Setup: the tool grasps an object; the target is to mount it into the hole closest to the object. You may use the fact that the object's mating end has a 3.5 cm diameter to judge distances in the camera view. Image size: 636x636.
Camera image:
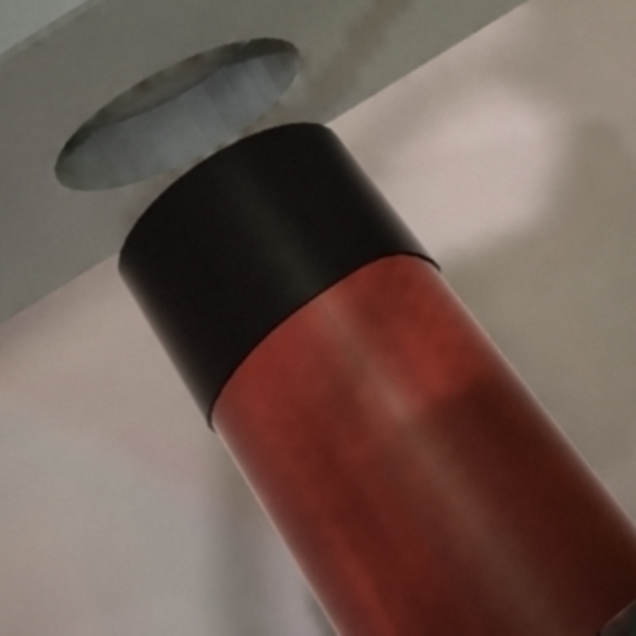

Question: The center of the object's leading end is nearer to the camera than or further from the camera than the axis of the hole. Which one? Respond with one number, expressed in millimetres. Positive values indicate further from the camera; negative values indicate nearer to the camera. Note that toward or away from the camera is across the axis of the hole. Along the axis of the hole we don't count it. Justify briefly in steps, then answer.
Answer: Leading end at x=232, y=209, hole at x=181, y=117
Gap along the axis ≈ 15.0 mm
Pushed straight in, it lands at x=182, y=118
Its miss has a component of 1.1 px further from the camera
Scale that way ≈ 2.5 px/mm
Offset = 1.1 / 2.5 = 0.4 mm
Final answer: 0.4
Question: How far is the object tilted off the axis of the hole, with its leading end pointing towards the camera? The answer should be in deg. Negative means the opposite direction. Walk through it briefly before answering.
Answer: If it were straight, the object would be seen about 74° from end-on
It's seen about 65° from end-on
Its tail end leans 74 - 65 = 9° nearer to the camera, so its leading end points further from the camera
Final answer: -9
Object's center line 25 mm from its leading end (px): x=332, y=355
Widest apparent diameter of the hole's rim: 273 px
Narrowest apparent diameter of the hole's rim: 94 px
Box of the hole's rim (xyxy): [54, 38, 299, 190]
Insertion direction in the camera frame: [-0.49, -0.83, 0.28]
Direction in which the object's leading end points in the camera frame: [-0.56, -0.72, 0.41]
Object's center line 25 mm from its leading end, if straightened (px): x=320, y=371
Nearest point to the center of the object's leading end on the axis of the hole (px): x=231, y=209
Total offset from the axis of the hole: 0.5 mm
